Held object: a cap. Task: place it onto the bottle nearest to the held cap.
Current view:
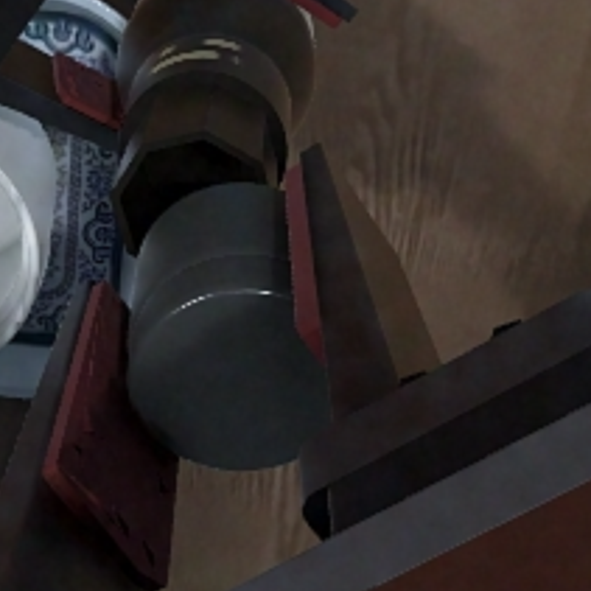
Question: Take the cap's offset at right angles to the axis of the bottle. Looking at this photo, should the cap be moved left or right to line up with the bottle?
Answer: It should be moved left.

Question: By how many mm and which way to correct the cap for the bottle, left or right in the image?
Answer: 8.1 mm left

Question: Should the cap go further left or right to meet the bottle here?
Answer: left

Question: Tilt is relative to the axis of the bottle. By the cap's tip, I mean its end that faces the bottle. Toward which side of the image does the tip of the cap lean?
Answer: Left

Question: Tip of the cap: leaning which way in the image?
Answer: Left

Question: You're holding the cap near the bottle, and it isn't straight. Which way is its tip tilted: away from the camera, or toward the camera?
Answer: toward

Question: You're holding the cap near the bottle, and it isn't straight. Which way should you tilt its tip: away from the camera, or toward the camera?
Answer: away

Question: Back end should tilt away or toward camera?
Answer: toward

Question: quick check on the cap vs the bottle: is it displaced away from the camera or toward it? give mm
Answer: away from the camera, 7.4 mm
